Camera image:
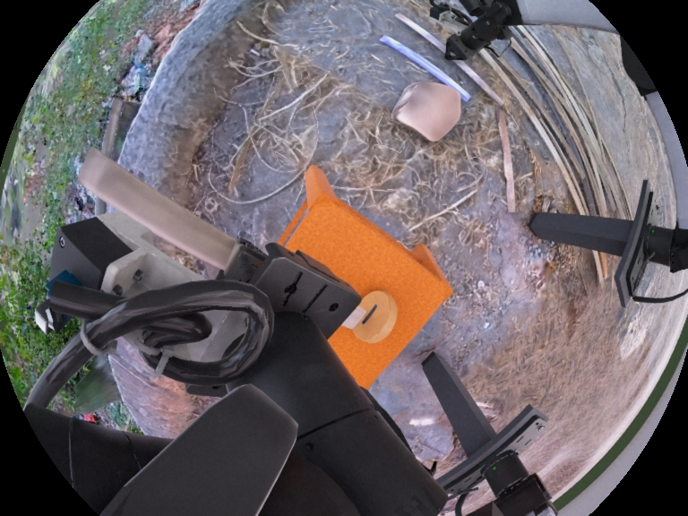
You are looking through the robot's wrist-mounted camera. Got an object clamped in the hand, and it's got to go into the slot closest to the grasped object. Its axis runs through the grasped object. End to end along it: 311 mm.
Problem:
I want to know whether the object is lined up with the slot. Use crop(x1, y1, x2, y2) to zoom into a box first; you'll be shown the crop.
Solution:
crop(320, 270, 420, 370)
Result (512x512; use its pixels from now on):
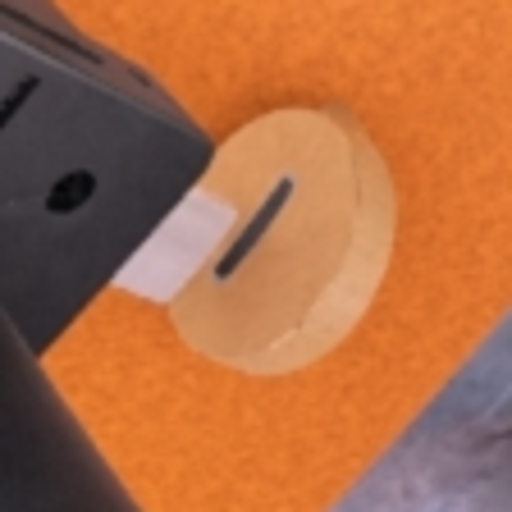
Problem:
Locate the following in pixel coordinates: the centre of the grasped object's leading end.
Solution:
(198, 256)
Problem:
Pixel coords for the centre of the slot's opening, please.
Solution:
(254, 230)
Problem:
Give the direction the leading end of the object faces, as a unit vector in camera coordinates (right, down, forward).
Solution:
[0.66, 0.45, 0.60]
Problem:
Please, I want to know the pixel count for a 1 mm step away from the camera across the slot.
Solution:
2.6
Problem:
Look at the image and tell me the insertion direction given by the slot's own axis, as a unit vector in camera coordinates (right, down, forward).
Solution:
[0.76, 0.46, 0.46]
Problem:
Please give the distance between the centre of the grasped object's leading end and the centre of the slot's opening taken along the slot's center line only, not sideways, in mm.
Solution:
15.5 mm
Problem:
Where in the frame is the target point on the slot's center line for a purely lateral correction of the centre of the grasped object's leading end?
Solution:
(208, 208)
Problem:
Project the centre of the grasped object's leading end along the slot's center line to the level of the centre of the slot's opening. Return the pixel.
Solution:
(246, 276)
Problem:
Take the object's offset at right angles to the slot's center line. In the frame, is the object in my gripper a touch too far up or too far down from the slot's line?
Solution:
down
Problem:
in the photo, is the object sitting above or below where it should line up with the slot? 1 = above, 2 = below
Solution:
2
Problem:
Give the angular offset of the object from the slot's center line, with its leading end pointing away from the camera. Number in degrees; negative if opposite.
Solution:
9
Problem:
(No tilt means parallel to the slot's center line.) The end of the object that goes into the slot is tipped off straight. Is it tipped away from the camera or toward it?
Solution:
away
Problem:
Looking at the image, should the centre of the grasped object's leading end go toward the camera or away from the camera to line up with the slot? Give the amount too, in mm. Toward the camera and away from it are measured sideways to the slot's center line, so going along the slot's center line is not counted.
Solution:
away, 4.5 mm
